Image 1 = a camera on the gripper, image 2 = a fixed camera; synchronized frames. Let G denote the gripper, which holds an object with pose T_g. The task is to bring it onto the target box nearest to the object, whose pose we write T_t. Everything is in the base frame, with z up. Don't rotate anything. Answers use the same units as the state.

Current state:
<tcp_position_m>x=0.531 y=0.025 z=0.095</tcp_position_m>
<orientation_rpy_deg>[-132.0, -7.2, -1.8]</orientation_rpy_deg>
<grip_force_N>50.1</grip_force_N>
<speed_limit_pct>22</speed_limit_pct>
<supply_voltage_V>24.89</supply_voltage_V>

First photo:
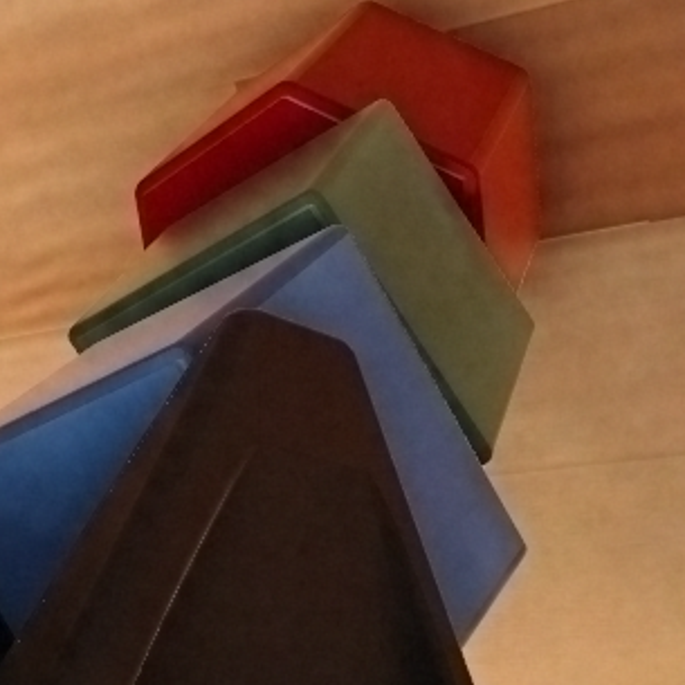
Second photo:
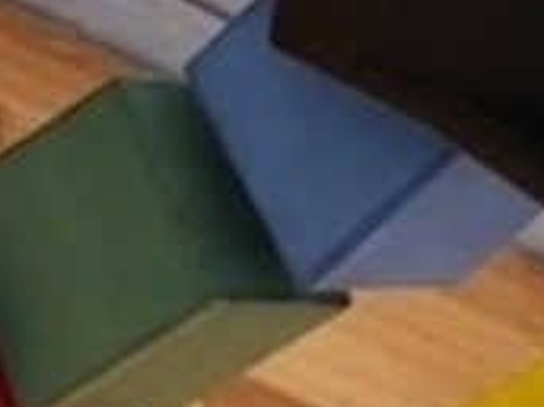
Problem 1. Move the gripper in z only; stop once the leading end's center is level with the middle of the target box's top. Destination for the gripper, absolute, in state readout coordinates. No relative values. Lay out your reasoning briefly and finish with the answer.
Now at x=0.531 y=0.025 z=0.095
Move by x=0.000 y=0.000 z=-0.007
x: 0.531 + 0.000 = 0.531
y: 0.025 + 0.000 = 0.025
z: 0.095 - 0.007 = 0.088
Answer: x=0.531 y=0.025 z=0.088

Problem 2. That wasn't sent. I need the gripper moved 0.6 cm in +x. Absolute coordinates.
x=0.537 y=0.025 z=0.095
